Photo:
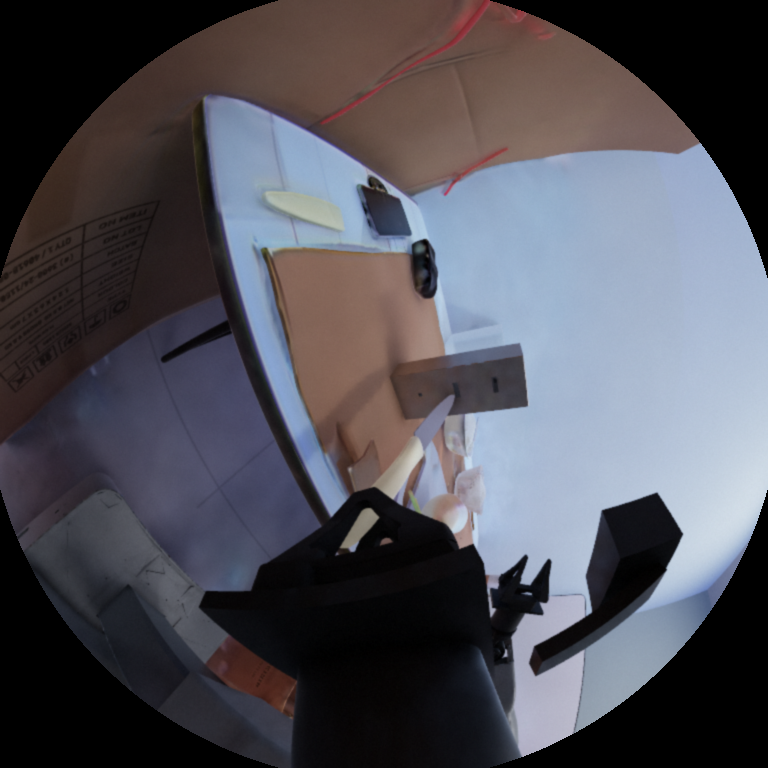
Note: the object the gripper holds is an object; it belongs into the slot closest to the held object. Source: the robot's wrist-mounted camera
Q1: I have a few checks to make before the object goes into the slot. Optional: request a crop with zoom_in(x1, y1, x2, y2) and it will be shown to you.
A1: zoom_in(410, 360, 510, 460)
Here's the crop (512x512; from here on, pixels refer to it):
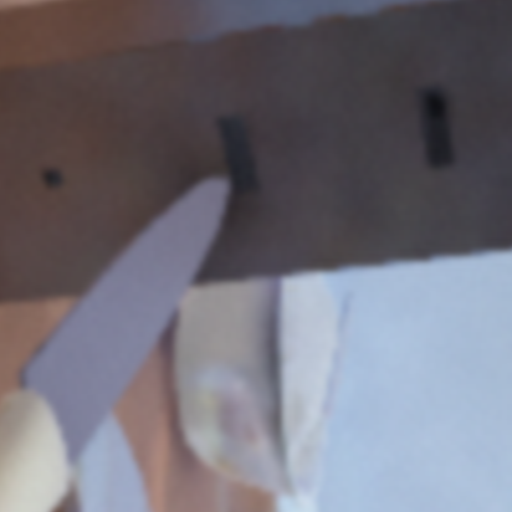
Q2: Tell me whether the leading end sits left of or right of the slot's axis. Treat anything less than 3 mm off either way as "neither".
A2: neither
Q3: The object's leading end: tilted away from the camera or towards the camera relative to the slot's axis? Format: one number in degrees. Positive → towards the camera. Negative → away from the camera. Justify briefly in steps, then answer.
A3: Leading end at (227, 182)
50 mm back along its center line: (149, 288)
If it were straight, that would be at (190, 329)
The difference has a component of 26.5 px towards the camera
At about 4.4 px/mm, that's 26.5 / 4.4 = 6.0 mm
Its back end leans asin(6.0 / 50) = 7° that way, so its leading end points away from the camera
So: -7
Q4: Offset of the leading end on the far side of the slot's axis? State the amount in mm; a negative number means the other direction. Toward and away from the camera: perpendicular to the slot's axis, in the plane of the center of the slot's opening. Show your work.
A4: Leading end at (227, 182), slot at (238, 154)
Gap along the axis ≈ 5.1 mm
Pushed straight in, it lands at (230, 169)
Its miss has a component of 16.5 px away from the camera
Scale that way ≈ 4.05 px/mm
Offset = 16.5 / 4.05 = 4.1 mm
So: +4.1
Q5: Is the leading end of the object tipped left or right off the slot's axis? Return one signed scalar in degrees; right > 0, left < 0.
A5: +10
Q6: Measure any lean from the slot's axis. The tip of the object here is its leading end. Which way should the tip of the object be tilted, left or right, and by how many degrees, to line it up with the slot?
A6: Left, 10 degrees
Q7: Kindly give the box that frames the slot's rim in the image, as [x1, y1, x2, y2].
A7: [215, 114, 260, 193]
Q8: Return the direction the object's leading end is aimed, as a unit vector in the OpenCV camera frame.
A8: [0.49, -0.34, 0.80]
